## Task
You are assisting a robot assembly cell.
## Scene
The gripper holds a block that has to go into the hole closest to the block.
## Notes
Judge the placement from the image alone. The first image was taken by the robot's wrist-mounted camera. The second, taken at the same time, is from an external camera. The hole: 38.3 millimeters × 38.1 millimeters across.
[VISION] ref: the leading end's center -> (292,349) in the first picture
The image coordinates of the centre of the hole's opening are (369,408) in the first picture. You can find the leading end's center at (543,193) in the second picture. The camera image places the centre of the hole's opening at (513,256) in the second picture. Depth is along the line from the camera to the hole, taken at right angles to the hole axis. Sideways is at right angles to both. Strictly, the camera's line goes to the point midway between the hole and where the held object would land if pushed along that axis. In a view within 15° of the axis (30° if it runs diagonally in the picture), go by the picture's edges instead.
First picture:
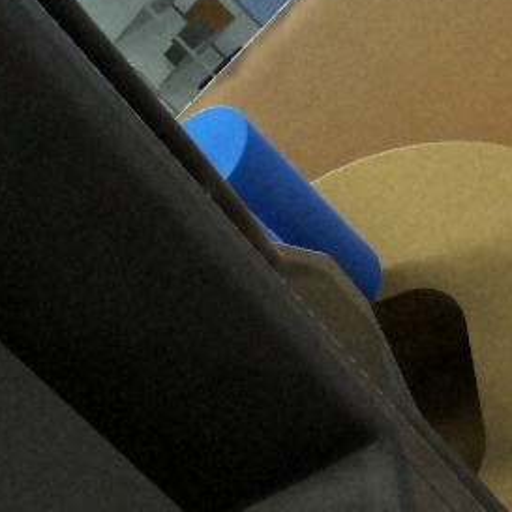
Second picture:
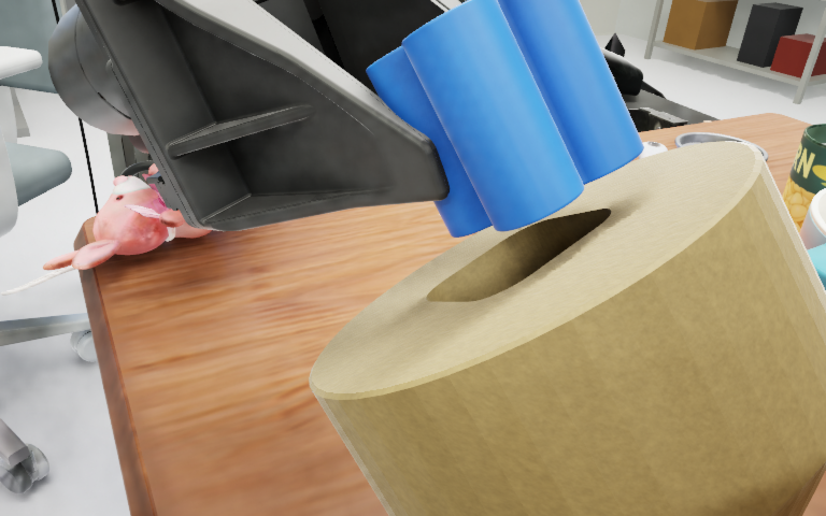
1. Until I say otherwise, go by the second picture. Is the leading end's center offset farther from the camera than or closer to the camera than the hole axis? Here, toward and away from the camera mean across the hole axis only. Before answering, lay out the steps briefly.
The second picture: leading end at (543,193), hole at (513,256)
The first picture: leading end at (292,349), hole at (369,408)
Let g be the gap along the axis, d the offset away from the second picture's camera, and s the offset to the right in the second picture
s ≈ 11.8 mm
In the second picture it looks 8.7 mm out along the axis: 0.98 g + 0.22 d - 0.01 s = 8.7
In the first picture it looks 0.3 mm across the axis (down is positive): 0.95 d + 0.3 s = 0.3
Solving: g = 9.8 mm, d = -3.4 mm
Answer: Closer

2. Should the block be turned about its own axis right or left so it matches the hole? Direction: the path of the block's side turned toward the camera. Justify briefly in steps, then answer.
Across its leading end, its midline runs from (479,235) to (600,155)
Matched to the hole, that would run from (478,235) to (602,155)
So it's rolled about 2° right
Answer: Left

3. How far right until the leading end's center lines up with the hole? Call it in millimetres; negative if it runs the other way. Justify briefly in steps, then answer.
Leading end at (543,193), hole at (513,256)
Gap along the axis ≈ 9.8 mm
Pushed straight in, it lands at (564,233)
Its miss has a component of 55.2 px right
Scale that way ≈ 4.67 px/mm
Offset = 55.2 / 4.67 = 11.8 mm
Answer: -11.8

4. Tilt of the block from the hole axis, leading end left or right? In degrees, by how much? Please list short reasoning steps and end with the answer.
Leading end at (543,193)
30 mm back along its center line: (479,62)
If it were straight, that would be at (475,65)
The difference has a component of 4.6 px right
At about 5.03 px/mm, that's 4.6 / 5.03 = 0.9 mm
Its tail end leans asin(0.9 / 30) = 2° that way, so its leading end points left
Answer: Left, 2°

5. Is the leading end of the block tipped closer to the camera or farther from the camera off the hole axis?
Farther

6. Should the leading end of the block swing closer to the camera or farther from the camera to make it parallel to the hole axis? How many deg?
Closer, 2°
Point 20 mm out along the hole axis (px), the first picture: (305,357)
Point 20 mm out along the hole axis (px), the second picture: (470,176)
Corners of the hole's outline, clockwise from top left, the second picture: (412,301), (528,223), (630,203), (493,301)
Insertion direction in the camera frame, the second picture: [0.49, 0.86, 0.15]
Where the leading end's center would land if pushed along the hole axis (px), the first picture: (322,373)
